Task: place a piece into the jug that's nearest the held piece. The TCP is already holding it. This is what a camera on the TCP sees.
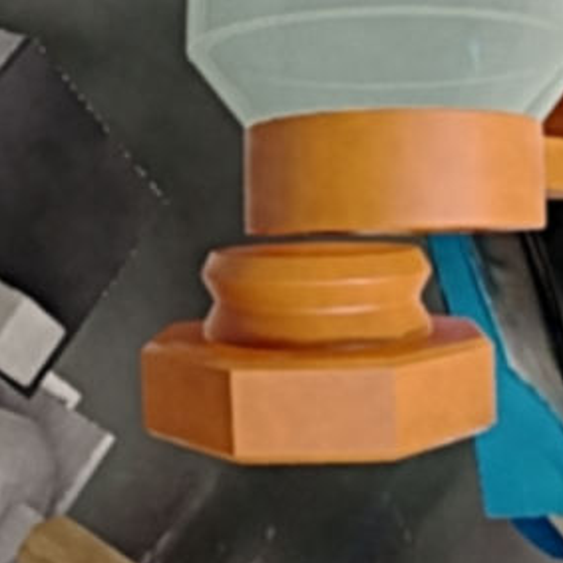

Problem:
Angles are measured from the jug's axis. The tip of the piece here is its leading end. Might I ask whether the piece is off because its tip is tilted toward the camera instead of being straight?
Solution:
Yes
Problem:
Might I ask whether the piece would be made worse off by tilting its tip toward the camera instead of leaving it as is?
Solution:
Yes
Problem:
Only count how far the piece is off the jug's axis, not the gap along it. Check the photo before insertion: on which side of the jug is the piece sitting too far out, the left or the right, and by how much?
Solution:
The left, 10.7 mm
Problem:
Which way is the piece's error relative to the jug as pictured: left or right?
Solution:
Left
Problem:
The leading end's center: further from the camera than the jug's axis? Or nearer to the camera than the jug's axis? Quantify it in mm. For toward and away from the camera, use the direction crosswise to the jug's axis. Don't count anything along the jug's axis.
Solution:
Can't tell exactly from this view: probably between 18.0 mm nearer and 8.0 mm further. I'd look again from closer, or from another side.
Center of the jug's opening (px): (395, 231)
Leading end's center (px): (315, 249)
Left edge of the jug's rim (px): (277, 233)
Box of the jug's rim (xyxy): [277, 227, 513, 234]
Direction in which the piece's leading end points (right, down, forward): [-0.03, -0.99, 0.10]
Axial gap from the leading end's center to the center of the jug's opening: 2.3 mm
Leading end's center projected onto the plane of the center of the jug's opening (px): (315, 232)
